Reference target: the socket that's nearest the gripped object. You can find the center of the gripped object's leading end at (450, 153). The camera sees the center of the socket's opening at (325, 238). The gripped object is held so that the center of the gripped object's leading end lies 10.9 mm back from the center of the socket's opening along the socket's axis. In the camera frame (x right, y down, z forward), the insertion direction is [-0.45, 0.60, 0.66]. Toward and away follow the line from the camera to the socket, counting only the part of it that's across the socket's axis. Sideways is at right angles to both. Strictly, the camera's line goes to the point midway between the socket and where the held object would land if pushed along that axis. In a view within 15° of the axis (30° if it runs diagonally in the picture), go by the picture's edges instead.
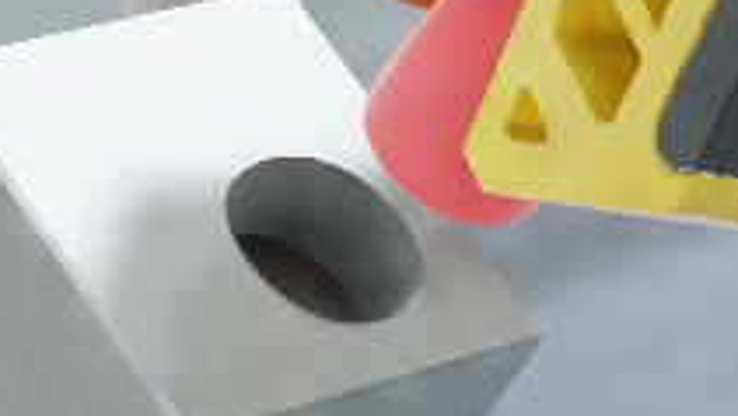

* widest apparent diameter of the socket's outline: 219 px
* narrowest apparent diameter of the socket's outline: 141 px
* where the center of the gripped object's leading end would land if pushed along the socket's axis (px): (391, 239)
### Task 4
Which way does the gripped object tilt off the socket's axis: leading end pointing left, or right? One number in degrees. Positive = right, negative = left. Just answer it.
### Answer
0
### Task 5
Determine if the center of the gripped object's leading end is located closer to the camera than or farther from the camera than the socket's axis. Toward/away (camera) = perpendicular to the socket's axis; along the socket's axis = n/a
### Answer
farther
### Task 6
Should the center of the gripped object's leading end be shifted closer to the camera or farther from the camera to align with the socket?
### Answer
closer
